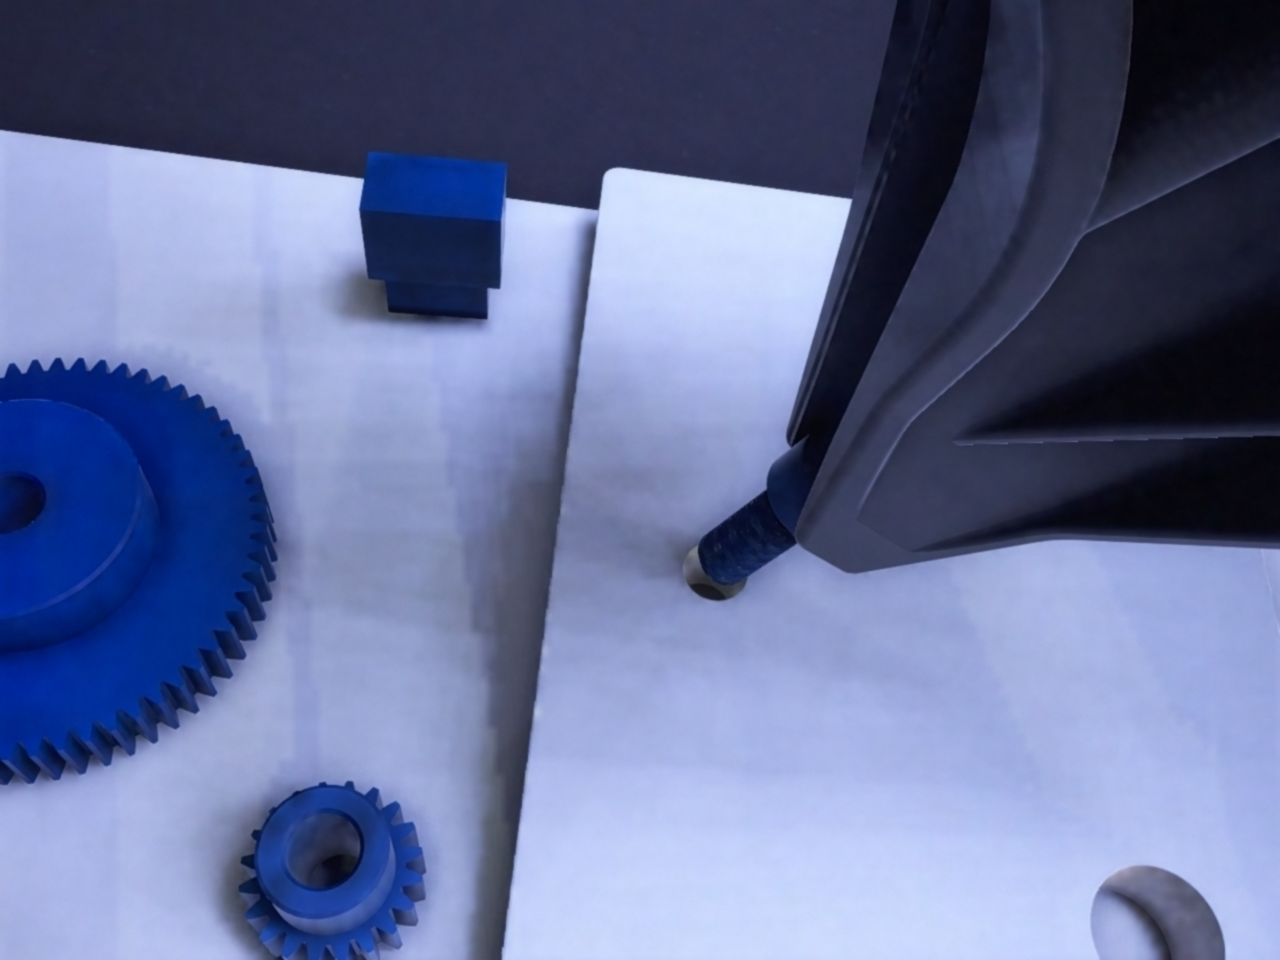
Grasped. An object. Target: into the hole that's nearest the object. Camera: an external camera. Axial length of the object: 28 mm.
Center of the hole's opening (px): (715, 570)
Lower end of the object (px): (720, 560)
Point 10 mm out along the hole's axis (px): (727, 537)
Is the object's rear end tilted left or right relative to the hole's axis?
Right
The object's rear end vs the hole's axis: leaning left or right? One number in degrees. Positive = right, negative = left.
22.2
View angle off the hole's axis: 28.1°
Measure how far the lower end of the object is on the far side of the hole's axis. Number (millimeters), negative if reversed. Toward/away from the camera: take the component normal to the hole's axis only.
0.2
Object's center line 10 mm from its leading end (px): (760, 531)
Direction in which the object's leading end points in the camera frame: [-0.49, 0.43, 0.76]
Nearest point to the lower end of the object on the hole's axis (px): (718, 561)
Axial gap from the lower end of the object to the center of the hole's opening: 3.0 mm
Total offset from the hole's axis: 0.3 mm
